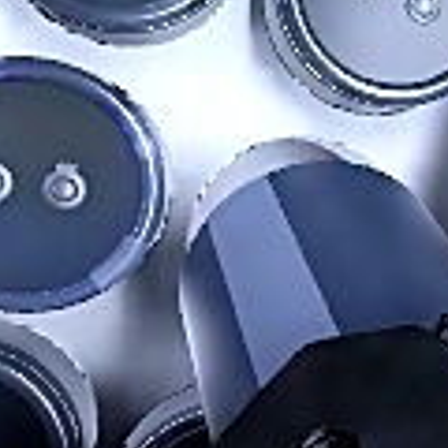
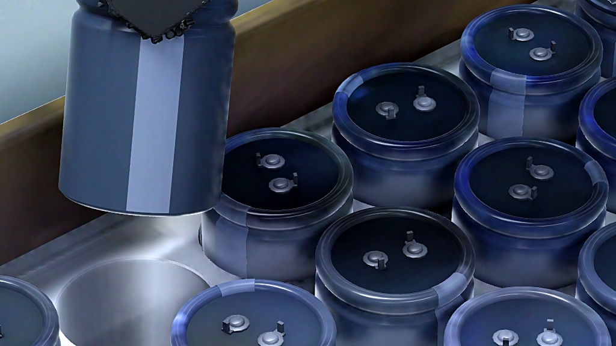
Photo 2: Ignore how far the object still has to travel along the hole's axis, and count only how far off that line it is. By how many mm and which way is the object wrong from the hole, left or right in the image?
2.0 mm right
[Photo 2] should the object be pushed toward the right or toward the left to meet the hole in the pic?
toward the left
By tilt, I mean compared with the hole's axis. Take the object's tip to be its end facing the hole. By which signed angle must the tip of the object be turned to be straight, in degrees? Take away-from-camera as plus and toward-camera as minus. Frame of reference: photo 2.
+23°
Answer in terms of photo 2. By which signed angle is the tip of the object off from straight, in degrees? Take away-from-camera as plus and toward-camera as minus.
-23°
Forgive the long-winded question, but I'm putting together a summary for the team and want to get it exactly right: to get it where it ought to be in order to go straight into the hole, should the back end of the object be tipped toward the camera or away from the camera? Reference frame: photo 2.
Toward
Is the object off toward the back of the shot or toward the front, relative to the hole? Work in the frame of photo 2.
Toward the front
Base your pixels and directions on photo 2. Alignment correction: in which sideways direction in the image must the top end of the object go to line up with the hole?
Left
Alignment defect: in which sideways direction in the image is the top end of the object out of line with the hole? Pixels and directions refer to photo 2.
Right
